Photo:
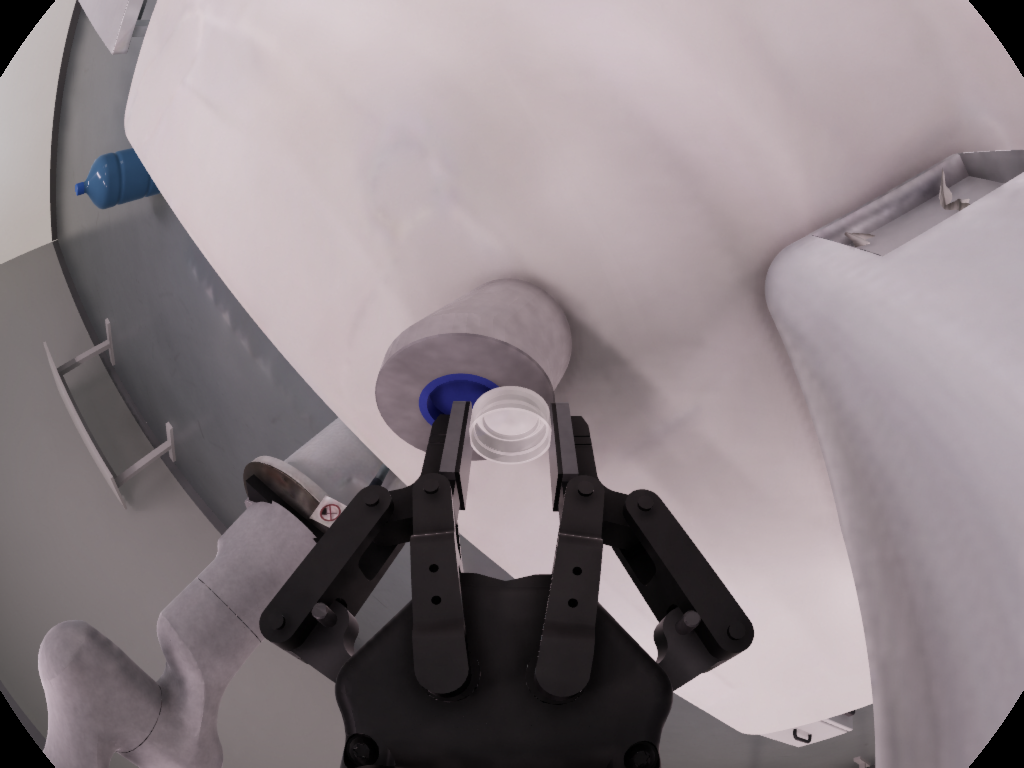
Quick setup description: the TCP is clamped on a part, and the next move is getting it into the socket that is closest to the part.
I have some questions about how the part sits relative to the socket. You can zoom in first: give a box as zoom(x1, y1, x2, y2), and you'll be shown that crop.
zoom(330, 250, 650, 570)
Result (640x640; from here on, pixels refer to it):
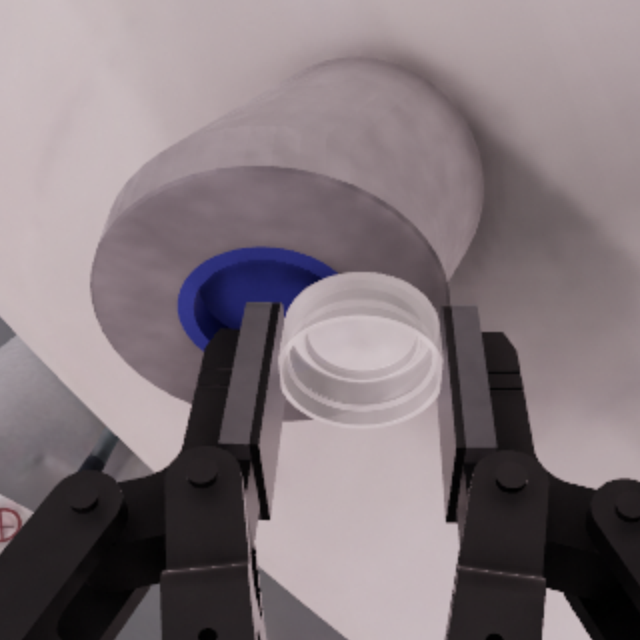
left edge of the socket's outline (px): (193, 311)
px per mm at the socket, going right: 4.6
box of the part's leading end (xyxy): [284, 269, 439, 380]
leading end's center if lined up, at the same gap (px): (264, 349)
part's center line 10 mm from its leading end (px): (361, 365)
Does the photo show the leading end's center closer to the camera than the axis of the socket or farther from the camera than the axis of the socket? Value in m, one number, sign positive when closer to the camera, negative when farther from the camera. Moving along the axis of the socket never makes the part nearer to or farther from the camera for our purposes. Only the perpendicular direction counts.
0.0078
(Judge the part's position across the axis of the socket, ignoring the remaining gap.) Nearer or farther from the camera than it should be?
nearer
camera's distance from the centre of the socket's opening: 17.9 cm
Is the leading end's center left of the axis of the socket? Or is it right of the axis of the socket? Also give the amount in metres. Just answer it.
0.0197 m right
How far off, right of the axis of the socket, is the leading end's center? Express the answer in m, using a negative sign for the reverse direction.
0.0197
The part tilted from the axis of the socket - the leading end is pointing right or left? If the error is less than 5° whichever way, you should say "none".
none
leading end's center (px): (361, 328)
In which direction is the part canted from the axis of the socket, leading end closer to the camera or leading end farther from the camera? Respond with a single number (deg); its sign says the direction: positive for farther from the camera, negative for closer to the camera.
3
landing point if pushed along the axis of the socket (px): (361, 294)
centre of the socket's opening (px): (267, 315)
